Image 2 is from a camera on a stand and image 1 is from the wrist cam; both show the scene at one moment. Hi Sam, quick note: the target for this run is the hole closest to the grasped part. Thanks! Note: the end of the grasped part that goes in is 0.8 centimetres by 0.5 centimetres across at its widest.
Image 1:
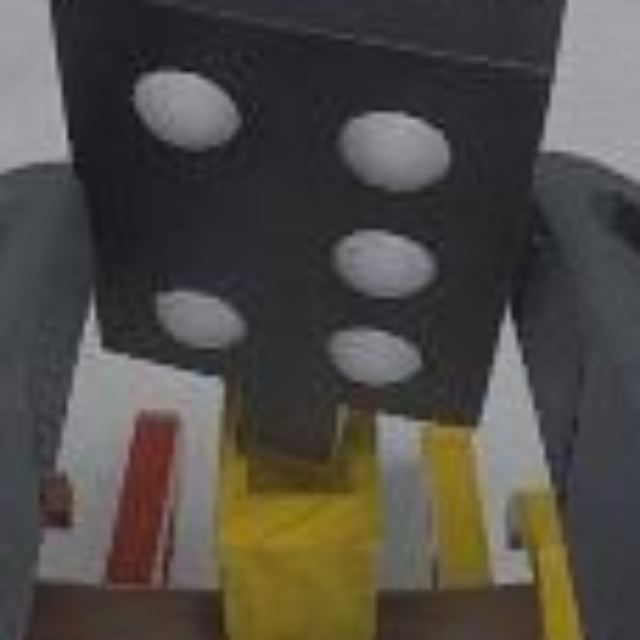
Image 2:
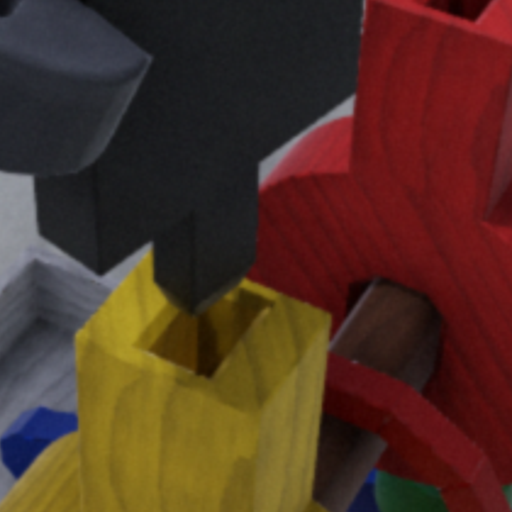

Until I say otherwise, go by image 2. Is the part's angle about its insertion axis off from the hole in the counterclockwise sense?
No.
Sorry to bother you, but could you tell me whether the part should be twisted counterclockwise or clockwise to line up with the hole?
Counterclockwise
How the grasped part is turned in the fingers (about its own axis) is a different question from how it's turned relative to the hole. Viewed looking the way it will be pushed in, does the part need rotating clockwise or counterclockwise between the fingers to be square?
counterclockwise
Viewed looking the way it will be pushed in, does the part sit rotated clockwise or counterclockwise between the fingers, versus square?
clockwise
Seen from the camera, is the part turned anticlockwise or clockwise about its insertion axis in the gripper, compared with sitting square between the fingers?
Clockwise
